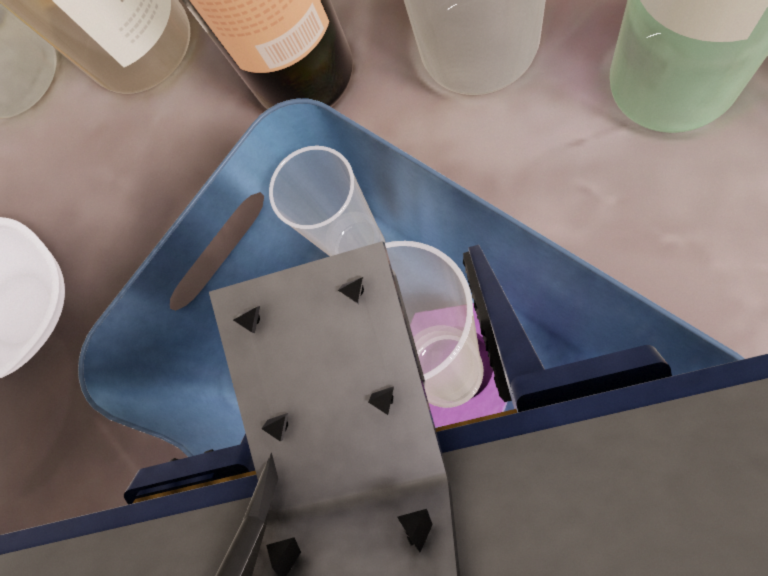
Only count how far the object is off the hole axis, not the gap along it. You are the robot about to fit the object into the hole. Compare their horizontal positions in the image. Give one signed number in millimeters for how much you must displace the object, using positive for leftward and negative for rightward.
-4 mm
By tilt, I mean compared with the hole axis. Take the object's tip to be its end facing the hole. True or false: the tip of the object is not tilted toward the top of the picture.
True
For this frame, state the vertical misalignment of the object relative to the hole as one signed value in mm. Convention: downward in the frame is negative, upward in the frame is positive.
-4 mm
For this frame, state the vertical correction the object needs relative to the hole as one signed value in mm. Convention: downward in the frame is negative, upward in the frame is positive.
+4 mm
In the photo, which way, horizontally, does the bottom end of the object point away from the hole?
Right
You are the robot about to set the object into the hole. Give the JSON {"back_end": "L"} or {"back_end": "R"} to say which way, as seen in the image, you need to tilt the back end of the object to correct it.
{"back_end": "R"}
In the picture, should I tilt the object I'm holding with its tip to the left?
Yes
